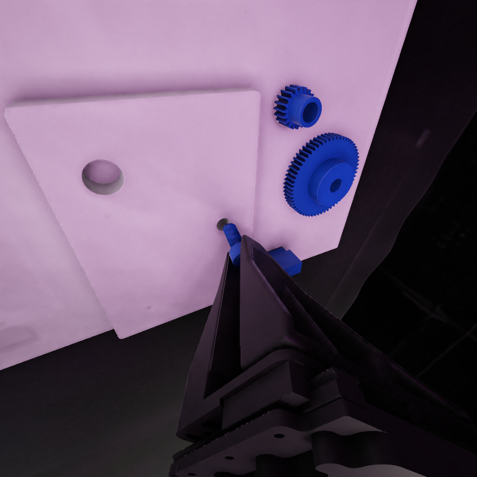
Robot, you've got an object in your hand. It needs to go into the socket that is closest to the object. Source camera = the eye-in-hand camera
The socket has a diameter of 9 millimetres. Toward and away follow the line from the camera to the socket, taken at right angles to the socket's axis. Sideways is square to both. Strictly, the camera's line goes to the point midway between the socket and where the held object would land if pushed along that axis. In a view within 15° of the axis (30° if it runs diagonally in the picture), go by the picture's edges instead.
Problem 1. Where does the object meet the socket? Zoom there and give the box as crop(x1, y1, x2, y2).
crop(180, 170, 280, 270)
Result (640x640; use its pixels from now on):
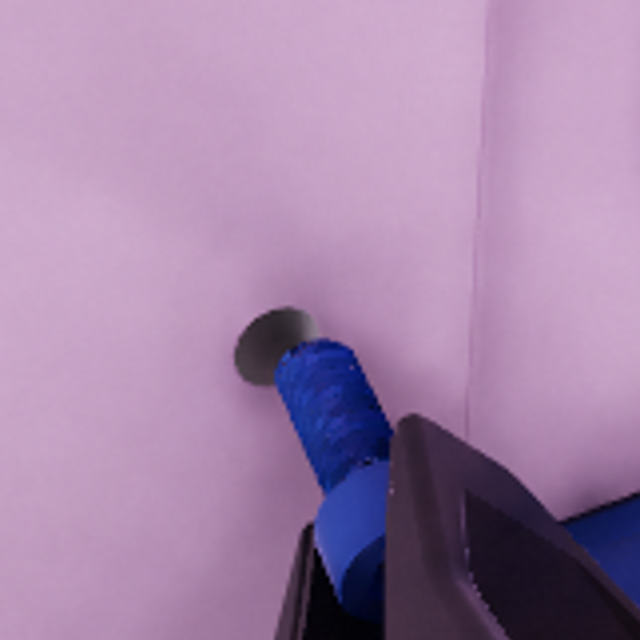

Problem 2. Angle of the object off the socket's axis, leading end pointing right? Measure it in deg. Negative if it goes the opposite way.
9

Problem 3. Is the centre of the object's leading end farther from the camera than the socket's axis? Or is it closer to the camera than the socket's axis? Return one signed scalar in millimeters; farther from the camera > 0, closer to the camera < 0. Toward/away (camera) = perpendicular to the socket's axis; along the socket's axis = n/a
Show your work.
Leading end at [314, 368], socket at [277, 348]
Gap along the axis ≈ 7.3 mm
Pushed straight in, it lands at [285, 330]
Its miss has a component of 10.1 px closer to the camera
Scale that way ≈ 7.59 px/mm
Offset = 10.1 / 7.59 = 1.3 mm
Answer: -1.3

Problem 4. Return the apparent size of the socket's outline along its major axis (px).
89 px

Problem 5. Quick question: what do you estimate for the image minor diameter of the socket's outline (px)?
68 px

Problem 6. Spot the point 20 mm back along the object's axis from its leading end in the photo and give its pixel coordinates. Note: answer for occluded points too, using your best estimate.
[380, 509]

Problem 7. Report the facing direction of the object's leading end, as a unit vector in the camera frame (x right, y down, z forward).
[-0.32, -0.65, 0.69]

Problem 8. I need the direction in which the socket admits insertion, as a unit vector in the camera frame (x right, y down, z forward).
[-0.44, -0.56, 0.71]

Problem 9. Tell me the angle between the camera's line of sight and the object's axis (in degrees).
43 degrees
